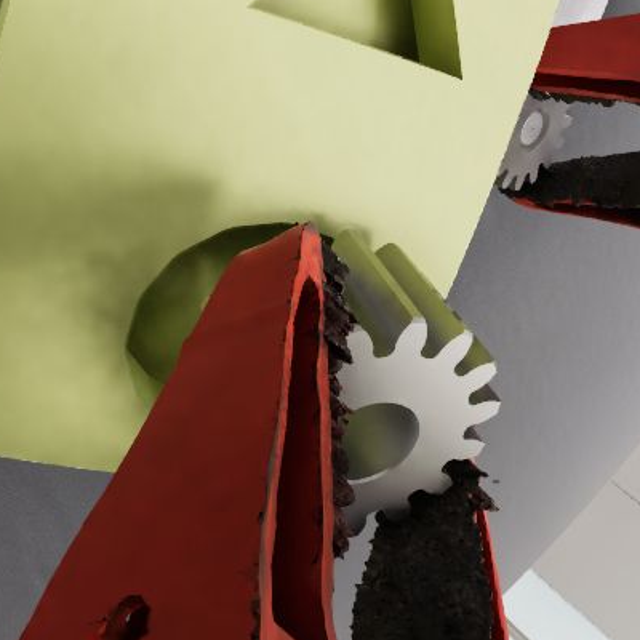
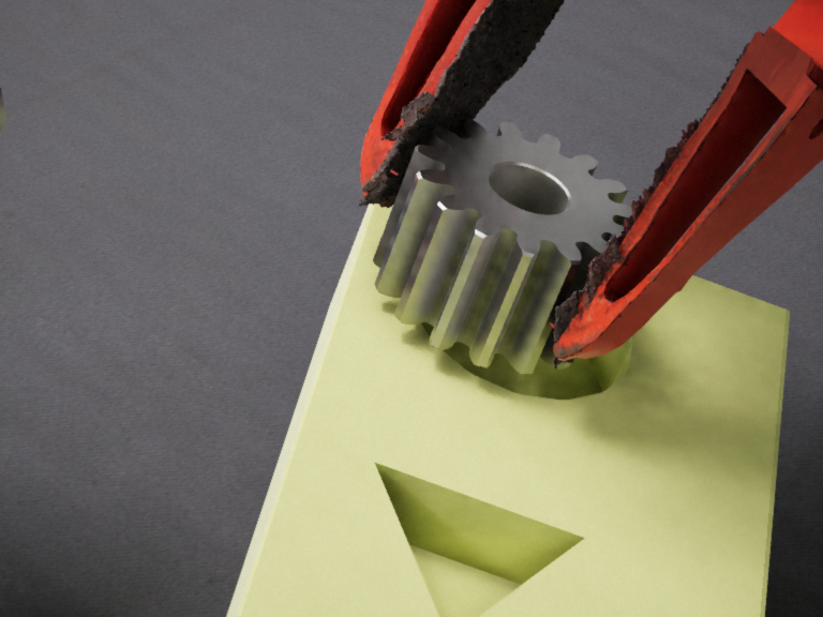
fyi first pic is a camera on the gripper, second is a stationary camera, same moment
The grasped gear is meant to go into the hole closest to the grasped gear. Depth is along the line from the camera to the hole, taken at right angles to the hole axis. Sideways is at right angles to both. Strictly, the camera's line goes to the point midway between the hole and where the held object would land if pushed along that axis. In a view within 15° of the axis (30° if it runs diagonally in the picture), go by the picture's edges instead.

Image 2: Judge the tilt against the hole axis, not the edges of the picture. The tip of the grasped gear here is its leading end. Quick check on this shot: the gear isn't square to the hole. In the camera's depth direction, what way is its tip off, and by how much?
Toward the camera, 5°
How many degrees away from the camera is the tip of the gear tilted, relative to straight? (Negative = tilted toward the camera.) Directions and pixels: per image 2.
-5°
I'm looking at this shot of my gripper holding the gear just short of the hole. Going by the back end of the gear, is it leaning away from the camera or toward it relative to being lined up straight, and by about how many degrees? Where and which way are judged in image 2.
Away from the camera, 5°
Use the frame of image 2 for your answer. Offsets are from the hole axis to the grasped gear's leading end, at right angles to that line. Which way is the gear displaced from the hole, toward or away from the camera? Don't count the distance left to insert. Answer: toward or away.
toward
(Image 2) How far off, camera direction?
4.4 mm too close to the camera.
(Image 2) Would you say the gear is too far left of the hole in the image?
Yes
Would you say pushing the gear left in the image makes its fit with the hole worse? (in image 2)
Yes
